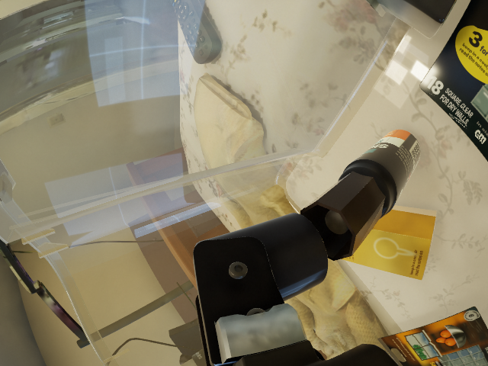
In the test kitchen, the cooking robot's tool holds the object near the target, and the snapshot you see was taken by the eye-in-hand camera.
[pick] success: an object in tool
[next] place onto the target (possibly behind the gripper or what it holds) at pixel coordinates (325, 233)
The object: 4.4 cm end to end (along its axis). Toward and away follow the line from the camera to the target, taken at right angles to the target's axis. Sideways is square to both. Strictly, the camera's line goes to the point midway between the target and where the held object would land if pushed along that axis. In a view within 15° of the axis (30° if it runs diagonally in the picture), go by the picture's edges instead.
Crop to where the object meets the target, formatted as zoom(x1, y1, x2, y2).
zoom(250, 190, 380, 320)
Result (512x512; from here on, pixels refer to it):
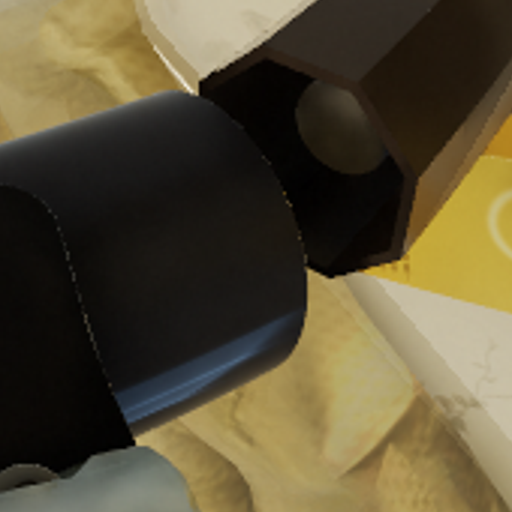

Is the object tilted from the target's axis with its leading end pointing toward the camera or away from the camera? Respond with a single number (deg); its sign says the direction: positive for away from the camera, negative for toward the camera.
-2

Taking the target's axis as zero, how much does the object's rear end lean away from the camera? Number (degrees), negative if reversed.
2

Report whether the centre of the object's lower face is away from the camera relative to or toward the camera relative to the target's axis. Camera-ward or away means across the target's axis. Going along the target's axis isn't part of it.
Away

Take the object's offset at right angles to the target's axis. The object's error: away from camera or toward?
Away from the camera.

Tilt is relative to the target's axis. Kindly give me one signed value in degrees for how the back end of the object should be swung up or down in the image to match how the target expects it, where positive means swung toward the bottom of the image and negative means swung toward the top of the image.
+16°

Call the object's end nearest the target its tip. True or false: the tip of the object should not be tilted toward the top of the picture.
False

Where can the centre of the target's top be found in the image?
[299, 170]

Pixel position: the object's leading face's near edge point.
[273, 169]

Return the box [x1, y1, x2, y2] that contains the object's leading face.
[123, 89, 309, 373]

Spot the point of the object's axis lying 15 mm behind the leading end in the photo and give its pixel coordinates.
[91, 282]

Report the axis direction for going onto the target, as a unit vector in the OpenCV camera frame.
[0.76, -0.39, 0.52]

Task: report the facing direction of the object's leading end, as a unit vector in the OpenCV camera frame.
[0.91, -0.21, 0.37]

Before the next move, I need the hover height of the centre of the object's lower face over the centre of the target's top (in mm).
5.1 mm

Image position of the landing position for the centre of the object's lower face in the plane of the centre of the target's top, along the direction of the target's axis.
[232, 211]

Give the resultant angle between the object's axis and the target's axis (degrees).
16 degrees
